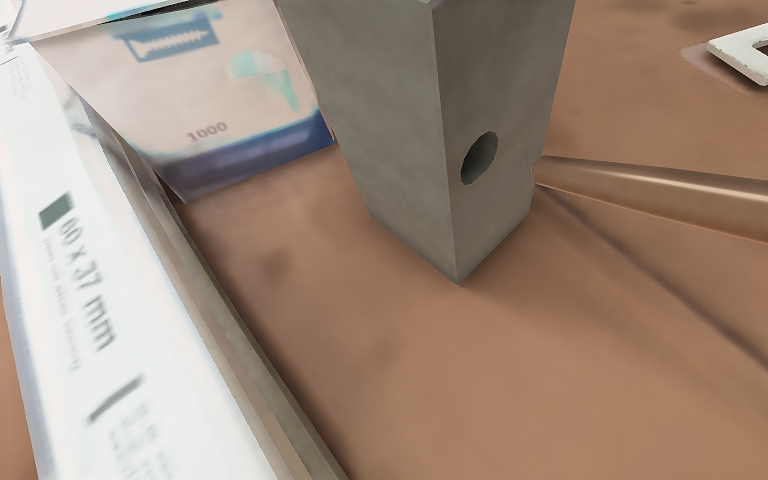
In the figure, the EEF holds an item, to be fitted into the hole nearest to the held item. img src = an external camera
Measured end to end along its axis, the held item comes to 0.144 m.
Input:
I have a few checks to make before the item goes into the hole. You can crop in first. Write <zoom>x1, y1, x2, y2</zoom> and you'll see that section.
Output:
<zoom>380, 20, 740, 380</zoom>
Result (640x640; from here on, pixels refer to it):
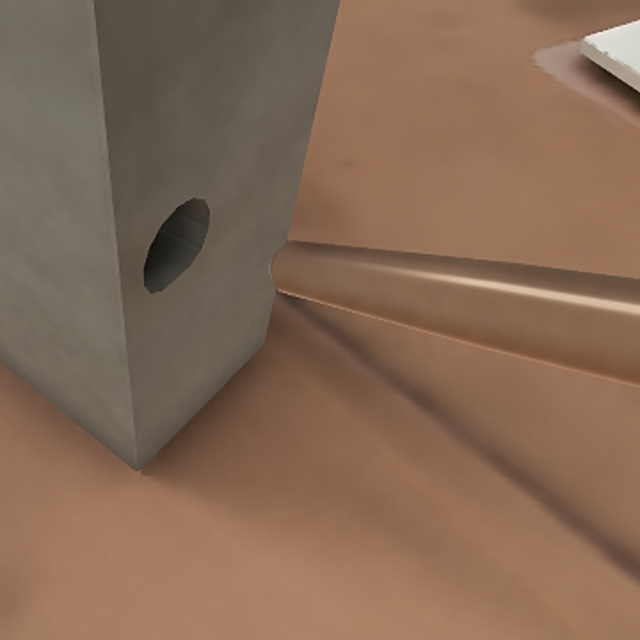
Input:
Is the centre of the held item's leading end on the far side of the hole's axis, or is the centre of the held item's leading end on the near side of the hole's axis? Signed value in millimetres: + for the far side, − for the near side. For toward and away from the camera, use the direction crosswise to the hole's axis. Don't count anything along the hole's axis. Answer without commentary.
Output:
-1.5
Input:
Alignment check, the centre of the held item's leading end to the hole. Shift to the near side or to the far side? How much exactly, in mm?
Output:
1.5 mm to the far side
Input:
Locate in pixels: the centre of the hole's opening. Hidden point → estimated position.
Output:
(177, 246)
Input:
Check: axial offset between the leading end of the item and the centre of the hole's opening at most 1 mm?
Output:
No
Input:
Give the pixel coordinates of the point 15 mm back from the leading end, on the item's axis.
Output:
(421, 291)
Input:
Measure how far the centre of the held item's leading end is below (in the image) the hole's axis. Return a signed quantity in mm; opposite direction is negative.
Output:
-3.3
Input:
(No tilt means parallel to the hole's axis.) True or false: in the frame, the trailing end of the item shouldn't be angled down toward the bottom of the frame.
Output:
False
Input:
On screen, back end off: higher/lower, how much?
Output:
Higher, 13.6°
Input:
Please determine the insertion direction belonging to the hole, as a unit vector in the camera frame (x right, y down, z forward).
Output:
[-0.66, -0.55, 0.52]
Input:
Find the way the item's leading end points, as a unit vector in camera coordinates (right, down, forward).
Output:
[-0.60, -0.32, 0.73]
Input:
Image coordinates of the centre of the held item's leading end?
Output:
(275, 264)
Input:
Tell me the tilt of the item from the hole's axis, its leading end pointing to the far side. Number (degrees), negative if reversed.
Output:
12.1
